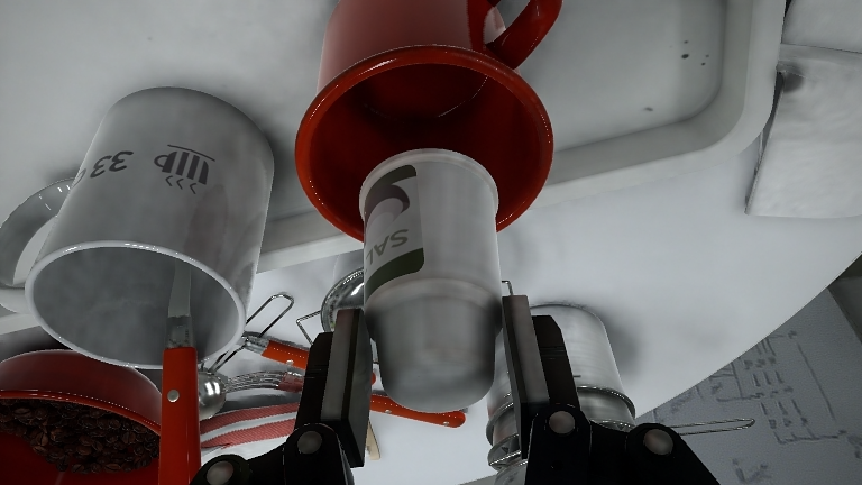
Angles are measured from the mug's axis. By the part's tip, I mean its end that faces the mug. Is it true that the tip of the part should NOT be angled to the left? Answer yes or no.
no

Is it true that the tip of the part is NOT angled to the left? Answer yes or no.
yes

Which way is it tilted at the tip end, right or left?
right

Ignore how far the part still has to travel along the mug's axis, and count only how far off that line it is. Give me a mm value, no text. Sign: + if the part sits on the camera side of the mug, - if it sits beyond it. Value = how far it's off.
3.6

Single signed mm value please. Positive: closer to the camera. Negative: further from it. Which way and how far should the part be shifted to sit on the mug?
-3.6

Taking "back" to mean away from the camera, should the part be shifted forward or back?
back

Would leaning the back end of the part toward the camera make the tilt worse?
No

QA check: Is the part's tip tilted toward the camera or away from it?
The tip is tilted 2° toward the camera.
